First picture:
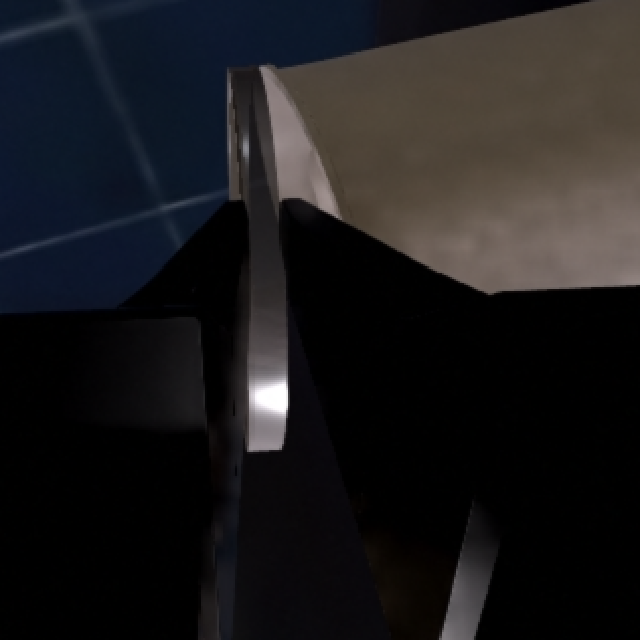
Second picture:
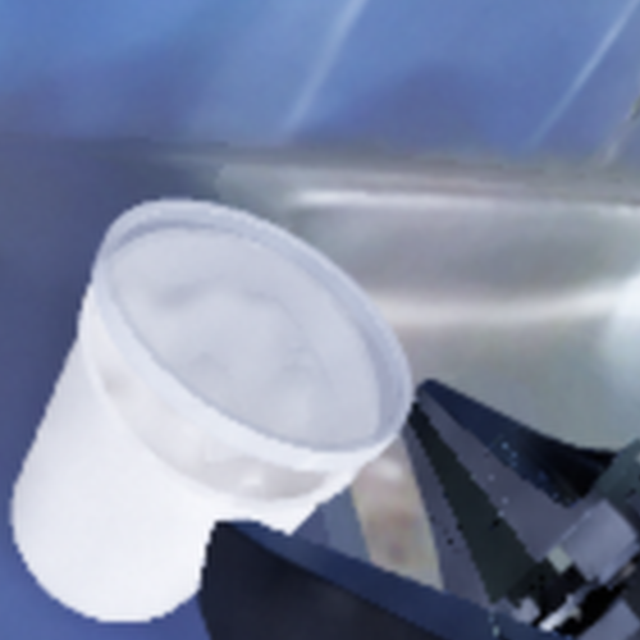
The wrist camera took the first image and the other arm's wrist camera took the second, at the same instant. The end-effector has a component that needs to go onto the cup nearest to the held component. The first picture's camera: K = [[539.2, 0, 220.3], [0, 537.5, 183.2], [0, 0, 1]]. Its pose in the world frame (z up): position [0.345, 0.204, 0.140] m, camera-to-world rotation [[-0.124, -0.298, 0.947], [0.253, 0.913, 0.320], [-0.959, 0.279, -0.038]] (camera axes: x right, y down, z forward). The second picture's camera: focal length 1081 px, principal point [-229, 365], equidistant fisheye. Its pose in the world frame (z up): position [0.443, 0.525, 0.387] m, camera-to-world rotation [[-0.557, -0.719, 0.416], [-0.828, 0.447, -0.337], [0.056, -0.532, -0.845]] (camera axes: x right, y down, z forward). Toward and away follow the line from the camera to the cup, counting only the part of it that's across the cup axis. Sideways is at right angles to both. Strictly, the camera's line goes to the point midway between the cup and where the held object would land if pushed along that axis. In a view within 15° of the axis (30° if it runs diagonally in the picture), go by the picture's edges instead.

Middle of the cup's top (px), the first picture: [305, 238]
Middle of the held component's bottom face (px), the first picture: [262, 249]
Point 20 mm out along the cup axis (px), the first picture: [245, 256]
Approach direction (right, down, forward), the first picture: [0.96, -0.28, 0.04]
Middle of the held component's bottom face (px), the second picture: [253, 332]
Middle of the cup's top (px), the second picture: [237, 358]
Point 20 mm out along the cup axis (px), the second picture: [261, 324]
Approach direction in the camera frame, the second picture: [-0.06, 0.53, 0.84]
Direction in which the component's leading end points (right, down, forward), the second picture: [-0.17, 0.69, 0.71]
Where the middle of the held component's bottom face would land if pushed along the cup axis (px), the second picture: [236, 356]
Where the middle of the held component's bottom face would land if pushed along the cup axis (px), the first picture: [304, 237]
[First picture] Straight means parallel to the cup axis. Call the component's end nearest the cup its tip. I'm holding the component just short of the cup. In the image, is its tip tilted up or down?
Down
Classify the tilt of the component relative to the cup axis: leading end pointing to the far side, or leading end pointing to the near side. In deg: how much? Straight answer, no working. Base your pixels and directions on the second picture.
13.4° to the near side
